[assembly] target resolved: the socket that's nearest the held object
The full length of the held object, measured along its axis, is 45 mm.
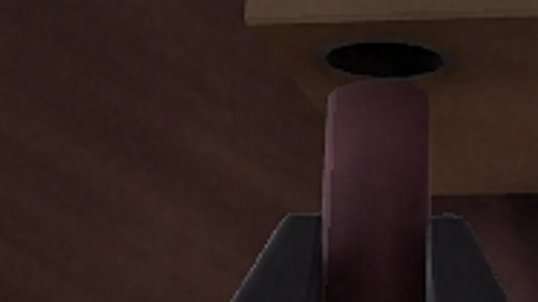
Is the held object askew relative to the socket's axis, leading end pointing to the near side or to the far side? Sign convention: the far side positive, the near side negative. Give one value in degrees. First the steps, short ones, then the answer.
If it were straight, the held object would be seen about 75° from end-on
It's seen about 69° from end-on
Its tail end leans 75 - 69 = 6° to the near side, so its leading end points to the far side
So: 6

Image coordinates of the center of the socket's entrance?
(384, 60)

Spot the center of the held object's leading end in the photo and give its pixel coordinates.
(379, 99)

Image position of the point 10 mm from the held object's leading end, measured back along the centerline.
(376, 203)

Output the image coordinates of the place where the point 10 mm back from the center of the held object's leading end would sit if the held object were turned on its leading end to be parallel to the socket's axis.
(375, 206)

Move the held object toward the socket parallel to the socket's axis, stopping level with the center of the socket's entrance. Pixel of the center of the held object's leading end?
(380, 65)

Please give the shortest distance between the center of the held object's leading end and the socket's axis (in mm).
1.6
